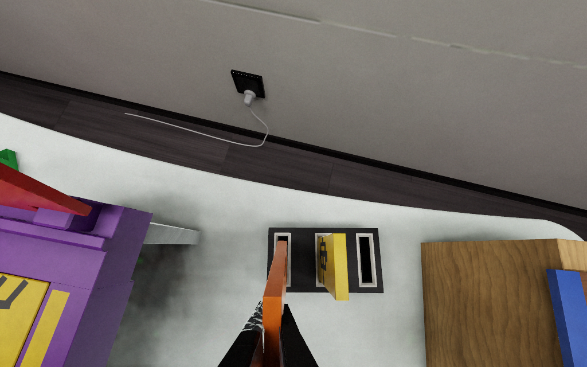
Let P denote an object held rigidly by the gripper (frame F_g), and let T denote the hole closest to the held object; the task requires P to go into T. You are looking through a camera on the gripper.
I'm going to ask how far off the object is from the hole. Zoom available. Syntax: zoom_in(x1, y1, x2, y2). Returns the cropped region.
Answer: zoom_in(190, 130, 390, 330)
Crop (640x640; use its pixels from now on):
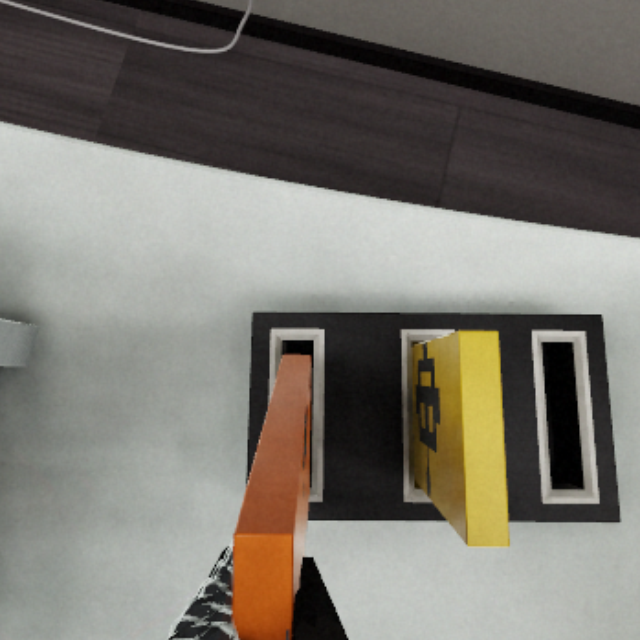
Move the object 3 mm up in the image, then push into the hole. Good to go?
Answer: Not yet. Tilt the object's rear end 14 degrees up in the image, pivoting on its leading end. Then make that move, and push it straight in.
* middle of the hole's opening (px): x=296, y=412
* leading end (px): x=295, y=425
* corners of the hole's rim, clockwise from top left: x=277, y=335, x=318, y=336, x=315, y=493, x=272, y=493
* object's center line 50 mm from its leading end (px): x=283, y=519
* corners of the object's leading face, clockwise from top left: x=282, y=354, x=311, y=354, x=309, y=498, x=279, y=497
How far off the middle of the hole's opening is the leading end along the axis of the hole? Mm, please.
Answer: Unclear from nearly end-on: about 0 to 13 mm. A look from the side would help.
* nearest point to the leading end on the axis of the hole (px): x=294, y=414
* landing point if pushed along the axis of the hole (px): x=297, y=423
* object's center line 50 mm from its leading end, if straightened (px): x=282, y=446
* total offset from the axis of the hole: 3 mm
